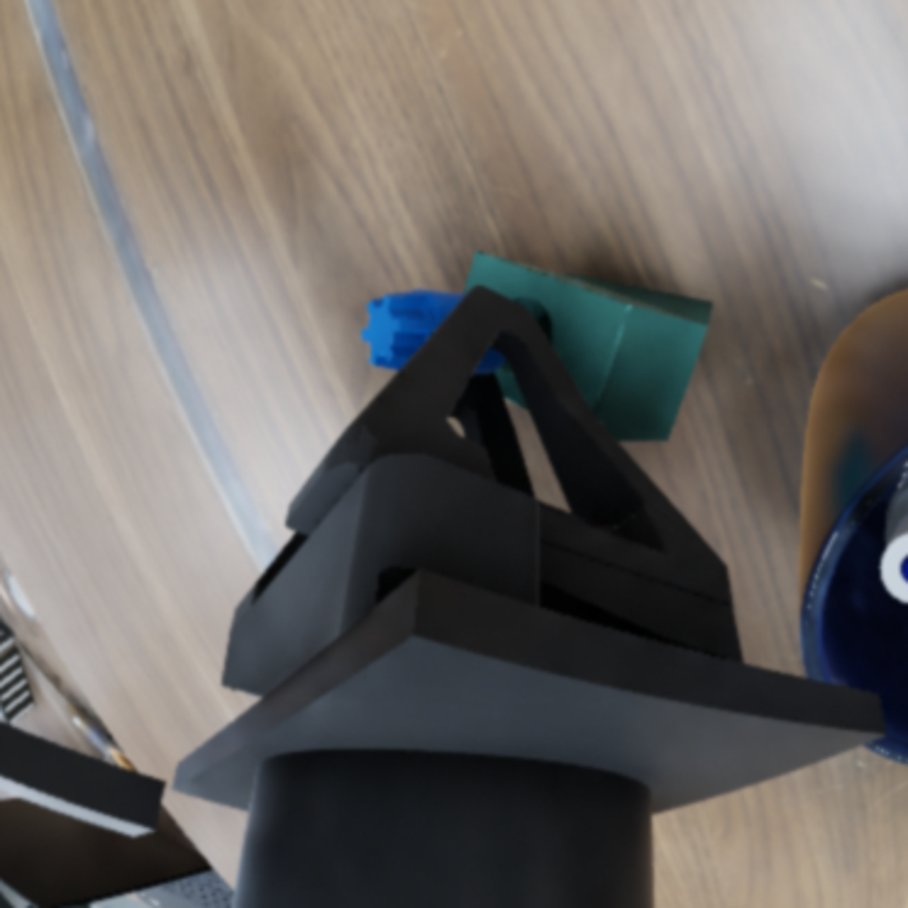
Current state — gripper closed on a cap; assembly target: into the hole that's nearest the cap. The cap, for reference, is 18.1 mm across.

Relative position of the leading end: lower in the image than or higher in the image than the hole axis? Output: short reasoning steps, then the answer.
Leading end at [486, 334], hole at [520, 336]
Gap along the axis ≈ 12.2 mm
Pushed straight in, it lands at [521, 340]
Its miss has a component of 3.7 px toward the bottom of the picture
Scale that way ≈ 4.16 px/mm
Offset = 3.7 / 4.16 = 0.9 mm
Answer: Lower
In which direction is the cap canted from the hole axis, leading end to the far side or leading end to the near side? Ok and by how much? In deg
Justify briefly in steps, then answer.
If it were straight, the cap would be seen about 44° from end-on
It's seen about 50° from end-on
Its tail end leans 50 - 44 = 6° to the far side, so its leading end points to the near side
Answer: 6° to the near side
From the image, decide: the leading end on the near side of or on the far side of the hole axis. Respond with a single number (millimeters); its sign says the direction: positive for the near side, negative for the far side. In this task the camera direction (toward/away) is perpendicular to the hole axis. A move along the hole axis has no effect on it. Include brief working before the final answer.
Leading end at [486, 334], hole at [520, 336]
Gap along the axis ≈ 12.2 mm
Pushed straight in, it lands at [521, 340]
Its miss has a component of 1.4 px to the near side
Scale that way ≈ 3.11 px/mm
Offset = 1.4 / 3.11 = 0.5 mm
Answer: 0.5
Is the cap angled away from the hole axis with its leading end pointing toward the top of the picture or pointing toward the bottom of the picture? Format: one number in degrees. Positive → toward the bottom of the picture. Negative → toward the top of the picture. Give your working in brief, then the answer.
Leading end at [486, 334]
20 mm back along its center line: [414, 331]
If it were straight, that would be at [420, 324]
The difference has a component of 8.1 px toward the bottom of the picture
At about 4.76 px/mm, that's 8.1 / 4.76 = 1.7 mm
Its tail end leans asin(1.7 / 20) = 5° that way, so its leading end points toward the top of the picture
Answer: -5
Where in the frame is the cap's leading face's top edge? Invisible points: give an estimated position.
[490, 295]
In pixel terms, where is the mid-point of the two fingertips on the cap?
[482, 331]
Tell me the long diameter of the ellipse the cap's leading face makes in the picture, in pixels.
78
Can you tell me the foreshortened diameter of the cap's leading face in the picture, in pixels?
50
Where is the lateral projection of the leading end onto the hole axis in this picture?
[485, 330]
